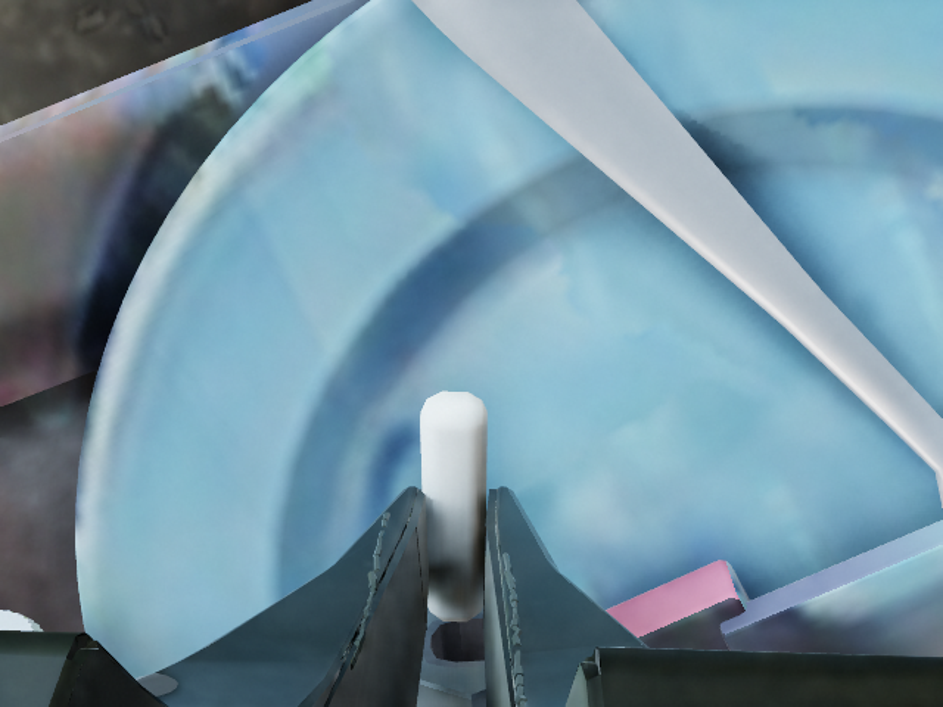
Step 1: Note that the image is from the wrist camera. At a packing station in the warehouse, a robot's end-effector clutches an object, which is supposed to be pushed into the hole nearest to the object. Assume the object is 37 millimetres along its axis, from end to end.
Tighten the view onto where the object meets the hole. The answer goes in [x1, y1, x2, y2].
[260, 367, 600, 707]
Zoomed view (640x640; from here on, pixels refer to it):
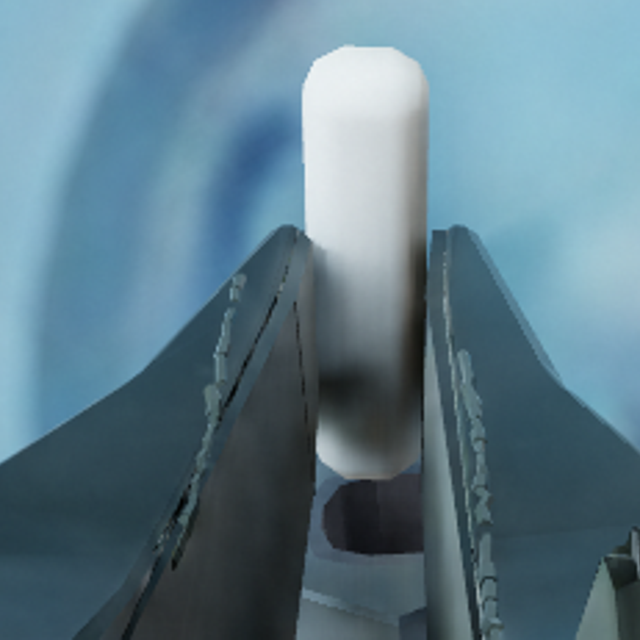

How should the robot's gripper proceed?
Swing the object's rear end 4° left and 15° away from the camera, pivoting on its leading end. Shift the object 2 mm right and 3 mm towards the camera. Then push it straight in.

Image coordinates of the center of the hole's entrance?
(403, 512)

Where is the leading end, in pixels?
(369, 460)

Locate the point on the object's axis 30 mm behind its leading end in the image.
(366, 144)

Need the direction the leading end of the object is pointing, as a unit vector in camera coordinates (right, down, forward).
[0.00, 0.85, 0.53]

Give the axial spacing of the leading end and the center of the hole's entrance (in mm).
3 mm

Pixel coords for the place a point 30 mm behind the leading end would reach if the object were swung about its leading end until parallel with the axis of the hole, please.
(332, 94)

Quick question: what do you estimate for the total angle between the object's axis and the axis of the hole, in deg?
15°
